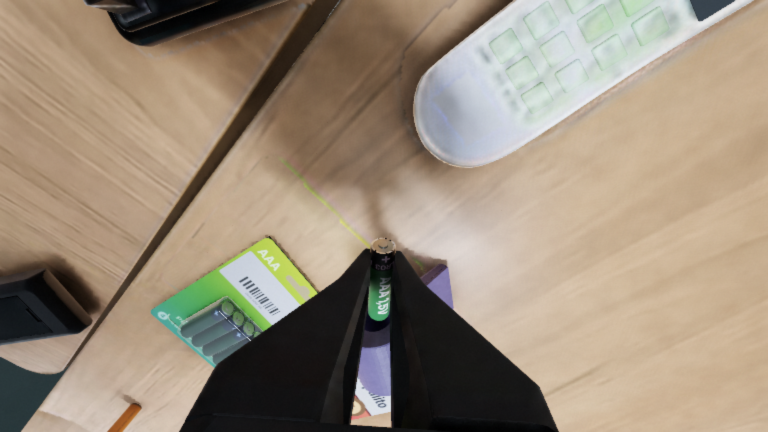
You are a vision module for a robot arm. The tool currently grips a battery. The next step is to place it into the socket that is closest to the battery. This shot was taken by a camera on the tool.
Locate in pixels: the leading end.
(378, 312)
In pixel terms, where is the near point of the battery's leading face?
(380, 321)
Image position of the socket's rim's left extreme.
(360, 324)
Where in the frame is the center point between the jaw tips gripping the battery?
(382, 261)
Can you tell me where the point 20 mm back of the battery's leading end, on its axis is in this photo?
(380, 284)
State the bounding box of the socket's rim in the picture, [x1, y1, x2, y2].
[360, 307, 391, 331]
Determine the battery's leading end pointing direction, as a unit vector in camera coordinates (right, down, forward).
[-0.05, 0.81, 0.59]
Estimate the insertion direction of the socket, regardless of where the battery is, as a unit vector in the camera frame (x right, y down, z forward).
[0.20, 0.90, 0.39]
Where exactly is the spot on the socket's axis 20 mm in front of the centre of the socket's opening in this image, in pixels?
(366, 287)
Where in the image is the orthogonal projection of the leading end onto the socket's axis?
(373, 310)
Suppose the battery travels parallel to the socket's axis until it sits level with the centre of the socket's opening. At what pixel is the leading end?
(381, 320)
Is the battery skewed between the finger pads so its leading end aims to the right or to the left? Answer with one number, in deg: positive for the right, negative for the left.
0.7
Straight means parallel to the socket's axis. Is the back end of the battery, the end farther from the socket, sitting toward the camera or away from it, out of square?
Toward the camera
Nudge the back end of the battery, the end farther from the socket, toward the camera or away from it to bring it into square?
Away from it
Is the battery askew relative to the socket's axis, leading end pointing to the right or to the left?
Left
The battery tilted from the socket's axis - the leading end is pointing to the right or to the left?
Left
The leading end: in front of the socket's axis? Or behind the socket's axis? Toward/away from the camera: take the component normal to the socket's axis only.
In front
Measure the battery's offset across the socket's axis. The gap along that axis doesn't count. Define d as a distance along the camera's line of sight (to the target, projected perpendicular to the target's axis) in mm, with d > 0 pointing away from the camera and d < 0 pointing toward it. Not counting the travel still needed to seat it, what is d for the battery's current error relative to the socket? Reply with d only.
-2.1
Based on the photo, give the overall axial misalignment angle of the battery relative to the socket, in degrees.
19.2
